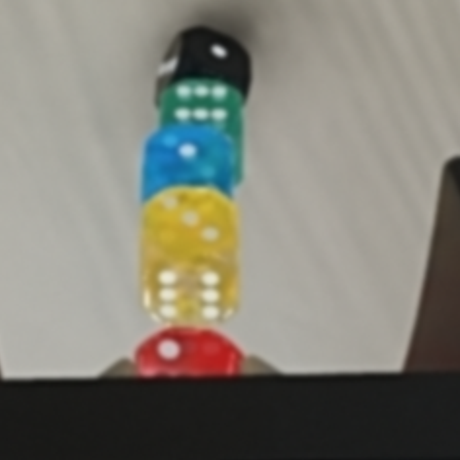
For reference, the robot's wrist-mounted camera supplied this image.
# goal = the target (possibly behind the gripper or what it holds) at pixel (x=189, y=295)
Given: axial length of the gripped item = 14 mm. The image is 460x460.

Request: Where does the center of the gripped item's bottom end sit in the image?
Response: (186, 362)
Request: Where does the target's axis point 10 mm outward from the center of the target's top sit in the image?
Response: (187, 357)
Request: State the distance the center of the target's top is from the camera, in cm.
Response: 17.6 cm
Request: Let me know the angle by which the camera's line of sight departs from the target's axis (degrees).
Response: 46°
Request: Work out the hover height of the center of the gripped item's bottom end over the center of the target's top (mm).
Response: 10 mm
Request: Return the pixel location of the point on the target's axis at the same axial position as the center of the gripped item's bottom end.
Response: (187, 358)
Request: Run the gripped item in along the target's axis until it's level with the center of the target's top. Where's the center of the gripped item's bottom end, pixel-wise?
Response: (188, 299)
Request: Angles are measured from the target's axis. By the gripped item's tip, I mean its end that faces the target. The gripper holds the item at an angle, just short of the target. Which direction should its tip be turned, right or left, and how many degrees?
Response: Right, 3 degrees
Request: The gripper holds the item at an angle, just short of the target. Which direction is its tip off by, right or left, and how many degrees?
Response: Left, 3 degrees
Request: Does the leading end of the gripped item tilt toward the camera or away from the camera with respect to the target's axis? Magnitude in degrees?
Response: toward, 2°
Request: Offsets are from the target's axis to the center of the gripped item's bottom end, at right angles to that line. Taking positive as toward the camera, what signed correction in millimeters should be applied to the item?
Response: +1 mm
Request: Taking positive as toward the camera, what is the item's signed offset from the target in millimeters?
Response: -1 mm
